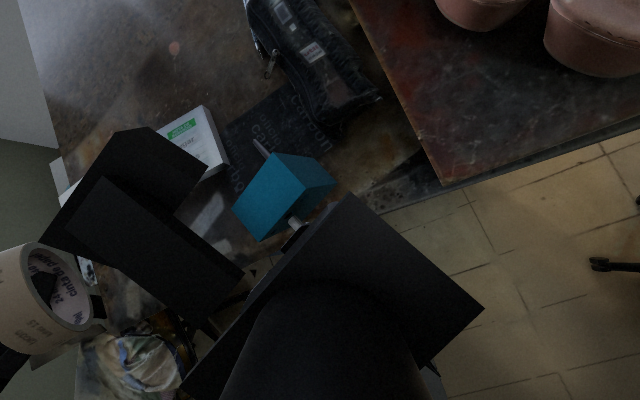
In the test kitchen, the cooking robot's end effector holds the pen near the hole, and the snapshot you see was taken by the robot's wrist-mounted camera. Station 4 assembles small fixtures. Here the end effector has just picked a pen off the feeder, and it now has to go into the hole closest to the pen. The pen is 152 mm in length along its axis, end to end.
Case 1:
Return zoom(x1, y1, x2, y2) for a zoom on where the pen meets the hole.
zoom(250, 170, 350, 270)
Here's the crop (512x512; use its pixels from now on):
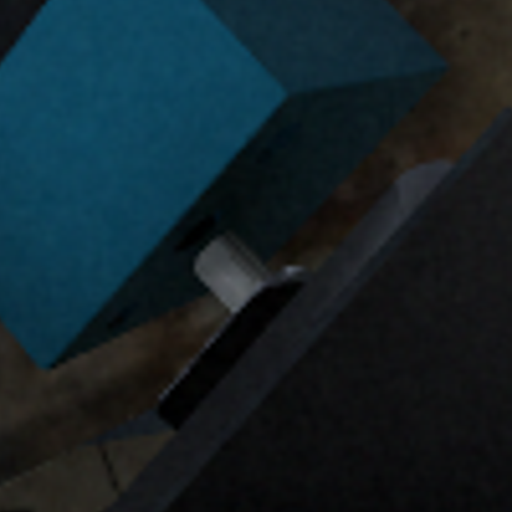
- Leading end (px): x=216, y=252
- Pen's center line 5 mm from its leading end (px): x=234, y=271
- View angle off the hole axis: 77°
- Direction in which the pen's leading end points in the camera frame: [-0.68, -0.64, 0.37]
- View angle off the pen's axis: 67°
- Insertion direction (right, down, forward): [-0.67, -0.72, 0.18]
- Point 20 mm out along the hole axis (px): x=272, y=316

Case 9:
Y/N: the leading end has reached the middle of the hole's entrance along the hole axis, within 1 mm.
No
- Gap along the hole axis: 4.9 mm
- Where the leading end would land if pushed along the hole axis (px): x=198, y=232
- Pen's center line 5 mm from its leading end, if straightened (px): x=234, y=273

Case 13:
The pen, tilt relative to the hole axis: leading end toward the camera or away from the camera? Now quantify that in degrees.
12° away

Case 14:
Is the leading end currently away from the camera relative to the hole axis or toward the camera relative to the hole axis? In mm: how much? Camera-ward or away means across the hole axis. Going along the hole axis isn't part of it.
Hard to tell from this view: probably between 7.0 mm toward and 11.0 mm away. A closer look or another angle would help.
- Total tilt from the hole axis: 12°
